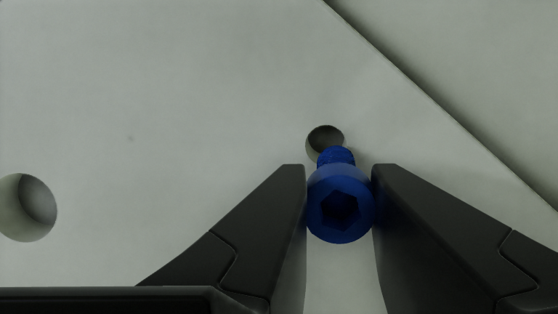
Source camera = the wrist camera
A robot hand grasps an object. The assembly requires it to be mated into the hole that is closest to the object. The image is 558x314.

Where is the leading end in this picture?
(335, 162)
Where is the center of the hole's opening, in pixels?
(325, 145)
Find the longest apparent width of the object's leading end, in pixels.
38
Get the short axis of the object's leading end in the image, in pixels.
36
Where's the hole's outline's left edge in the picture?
(305, 145)
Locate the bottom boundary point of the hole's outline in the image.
(325, 165)
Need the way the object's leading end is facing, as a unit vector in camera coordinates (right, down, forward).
[0.07, -0.29, 0.96]
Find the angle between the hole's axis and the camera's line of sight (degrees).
9
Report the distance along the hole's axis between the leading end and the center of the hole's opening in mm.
Can't tell exactly from nearly end-on: probably 0 to 5 mm. A look from the side would settle it.
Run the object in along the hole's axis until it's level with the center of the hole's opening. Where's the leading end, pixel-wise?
(335, 160)
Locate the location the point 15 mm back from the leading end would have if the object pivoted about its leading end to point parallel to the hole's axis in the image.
(337, 177)
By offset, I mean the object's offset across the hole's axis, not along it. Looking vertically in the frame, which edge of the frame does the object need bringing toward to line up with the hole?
The top edge
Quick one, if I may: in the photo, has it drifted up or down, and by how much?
Down, 3.3 mm
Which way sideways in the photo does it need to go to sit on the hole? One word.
left
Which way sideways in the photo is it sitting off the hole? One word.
right
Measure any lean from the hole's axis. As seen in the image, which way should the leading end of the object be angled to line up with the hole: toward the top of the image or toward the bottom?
bottom
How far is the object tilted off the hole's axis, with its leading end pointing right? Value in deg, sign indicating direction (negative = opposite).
0
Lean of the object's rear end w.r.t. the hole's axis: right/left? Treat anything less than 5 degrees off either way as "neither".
neither
